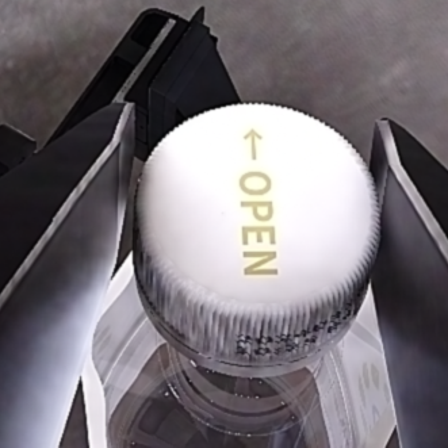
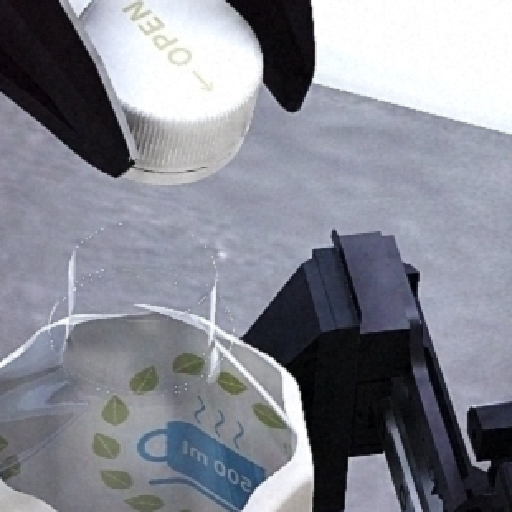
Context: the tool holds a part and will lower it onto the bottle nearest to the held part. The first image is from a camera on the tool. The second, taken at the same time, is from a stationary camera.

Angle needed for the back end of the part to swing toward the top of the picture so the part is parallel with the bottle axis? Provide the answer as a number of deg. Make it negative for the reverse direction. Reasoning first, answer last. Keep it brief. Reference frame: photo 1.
Bottom at (250, 263)
10 mm back along its center line: (256, 221)
If it were straight, that would be at (254, 240)
The difference has a component of 19.2 px toward the top of the picture
At about 8.13 px/mm, that's 19.2 / 8.13 = 2.4 mm
Its back end leans asin(2.4 / 10) = 14° that way, so its bottom points toward the bottom of the picture
Answer: -14

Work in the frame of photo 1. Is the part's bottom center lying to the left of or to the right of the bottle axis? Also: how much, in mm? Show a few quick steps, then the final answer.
Bottom at (250, 263), bottle at (255, 313)
Gap along the axis ≈ 31.9 mm
Pushed straight on, it lands at (239, 322)
Its miss has a component of 15.9 px to the left
Scale that way ≈ 6.42 px/mm
Offset = 15.9 / 6.42 = 2.5 mm
Answer: 2.5 mm left

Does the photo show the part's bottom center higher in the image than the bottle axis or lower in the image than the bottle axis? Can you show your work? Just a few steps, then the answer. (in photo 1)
Bottom at (250, 263), bottle at (255, 313)
Gap along the axis ≈ 31.9 mm
Pushed straight on, it lands at (239, 322)
Its miss has a component of 10.0 px toward the bottom of the picture
Scale that way ≈ 6.69 px/mm
Offset = 10.0 / 6.69 = 1.5 mm
Answer: Lower
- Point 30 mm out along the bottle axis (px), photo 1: (268, 256)
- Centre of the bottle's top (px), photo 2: (142, 269)
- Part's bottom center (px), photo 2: (154, 110)
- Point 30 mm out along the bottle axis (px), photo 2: (147, 130)
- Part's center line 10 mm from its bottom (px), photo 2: (164, 70)
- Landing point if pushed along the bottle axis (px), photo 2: (149, 258)
